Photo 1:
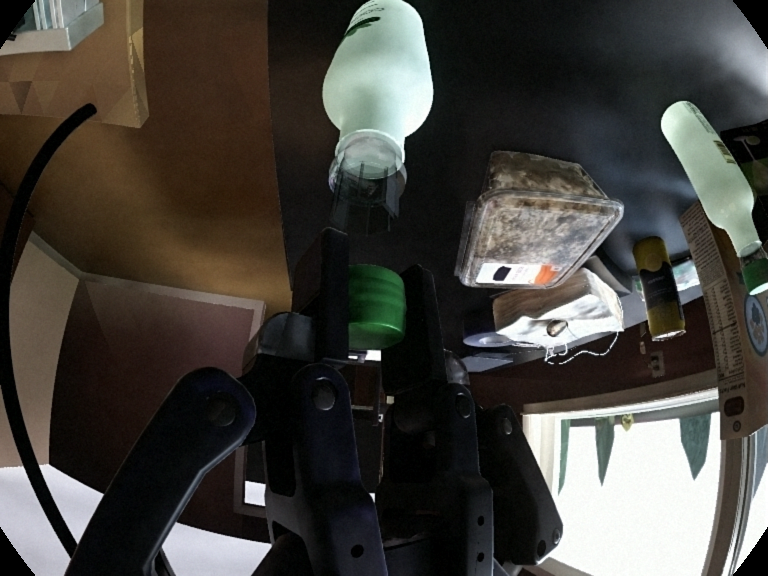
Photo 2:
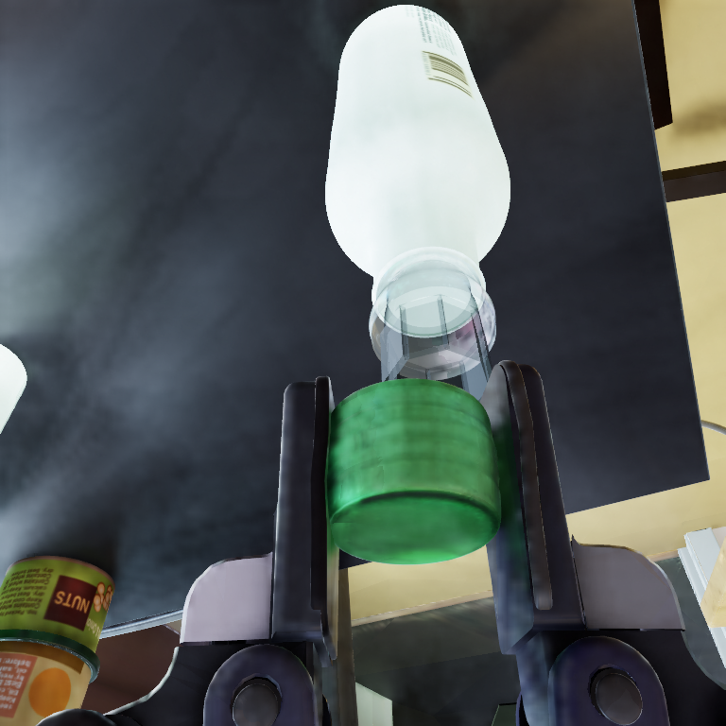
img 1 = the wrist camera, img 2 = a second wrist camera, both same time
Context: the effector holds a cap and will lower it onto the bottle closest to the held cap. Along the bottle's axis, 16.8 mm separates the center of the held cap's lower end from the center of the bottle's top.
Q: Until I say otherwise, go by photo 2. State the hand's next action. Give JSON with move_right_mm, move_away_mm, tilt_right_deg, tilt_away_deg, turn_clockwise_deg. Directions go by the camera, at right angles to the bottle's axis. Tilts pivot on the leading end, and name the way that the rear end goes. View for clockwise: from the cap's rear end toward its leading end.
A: {"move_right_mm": 6.1, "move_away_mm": 9.5, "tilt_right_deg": 1, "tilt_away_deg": -6, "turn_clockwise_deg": 0}
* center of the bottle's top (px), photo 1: [363, 218]
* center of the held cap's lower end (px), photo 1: [362, 284]
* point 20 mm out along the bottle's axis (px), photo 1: [356, 278]
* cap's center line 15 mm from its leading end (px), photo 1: [361, 330]
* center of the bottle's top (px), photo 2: [439, 386]
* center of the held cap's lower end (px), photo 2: [406, 426]
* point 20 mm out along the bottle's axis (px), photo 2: [450, 476]
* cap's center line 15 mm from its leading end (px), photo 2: [411, 515]
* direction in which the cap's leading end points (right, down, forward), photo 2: [0.00, -0.77, 0.64]
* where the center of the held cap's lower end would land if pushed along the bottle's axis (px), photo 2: [401, 352]
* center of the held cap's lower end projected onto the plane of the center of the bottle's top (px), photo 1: [367, 238]
